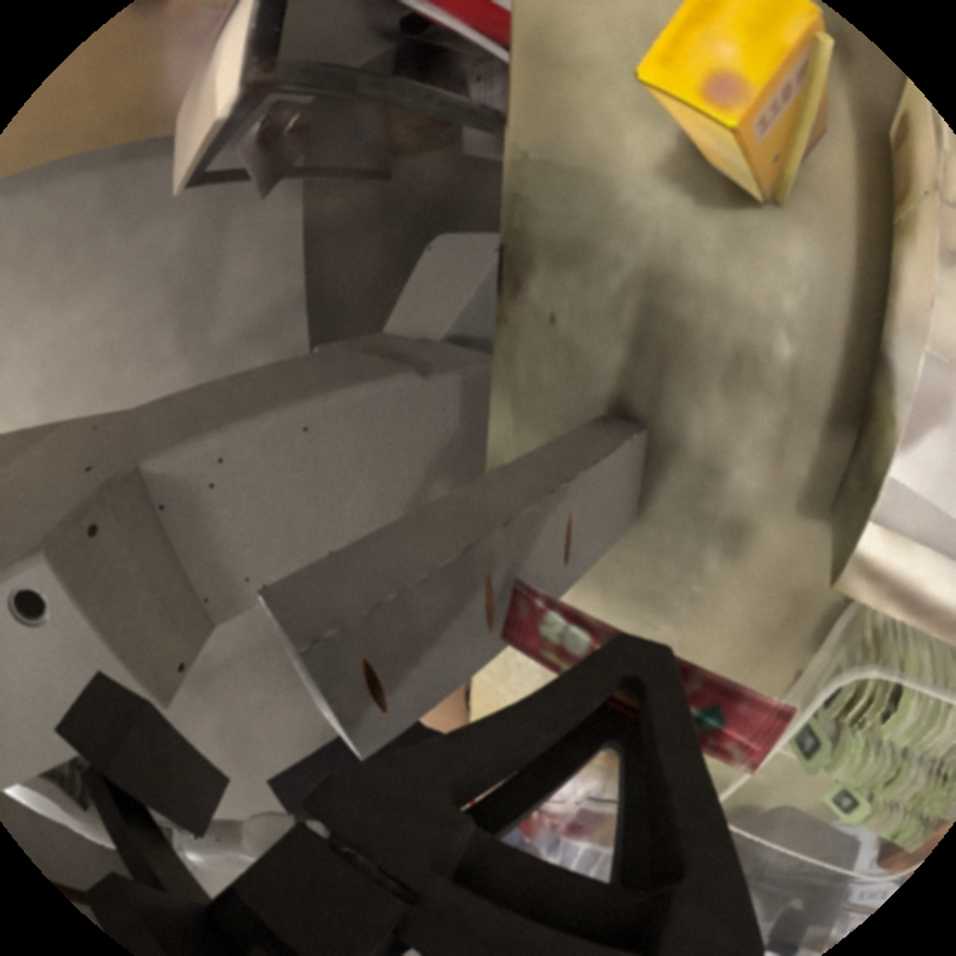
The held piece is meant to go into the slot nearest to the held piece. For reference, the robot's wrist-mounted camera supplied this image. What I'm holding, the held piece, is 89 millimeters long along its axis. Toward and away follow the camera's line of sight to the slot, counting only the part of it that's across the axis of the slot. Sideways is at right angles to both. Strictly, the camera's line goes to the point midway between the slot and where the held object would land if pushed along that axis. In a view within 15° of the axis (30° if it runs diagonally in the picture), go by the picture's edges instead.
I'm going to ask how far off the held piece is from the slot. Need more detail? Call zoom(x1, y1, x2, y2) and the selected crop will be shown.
zoom(380, 420, 740, 780)
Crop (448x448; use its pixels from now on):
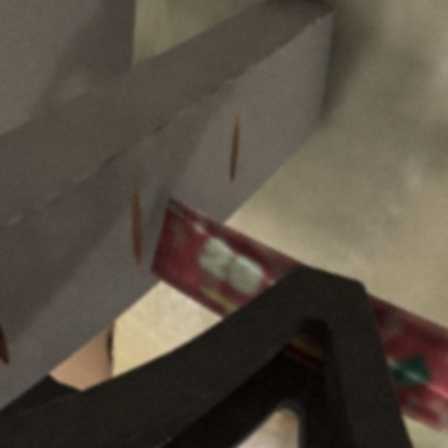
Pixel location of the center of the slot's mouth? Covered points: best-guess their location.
(137, 230)
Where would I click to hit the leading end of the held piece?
(158, 236)
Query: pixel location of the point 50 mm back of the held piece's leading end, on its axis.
(340, 335)
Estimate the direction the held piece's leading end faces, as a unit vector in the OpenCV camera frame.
[-0.74, -0.29, 0.61]
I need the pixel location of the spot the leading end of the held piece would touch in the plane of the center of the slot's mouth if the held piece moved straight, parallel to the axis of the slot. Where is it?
(140, 225)
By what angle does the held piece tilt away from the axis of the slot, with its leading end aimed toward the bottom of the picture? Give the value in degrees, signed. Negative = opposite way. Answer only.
0
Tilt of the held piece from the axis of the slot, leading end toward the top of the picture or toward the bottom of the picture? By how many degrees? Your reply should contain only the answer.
0 deg
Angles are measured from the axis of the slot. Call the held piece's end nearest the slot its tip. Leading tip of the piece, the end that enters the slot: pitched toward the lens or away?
Toward the lens
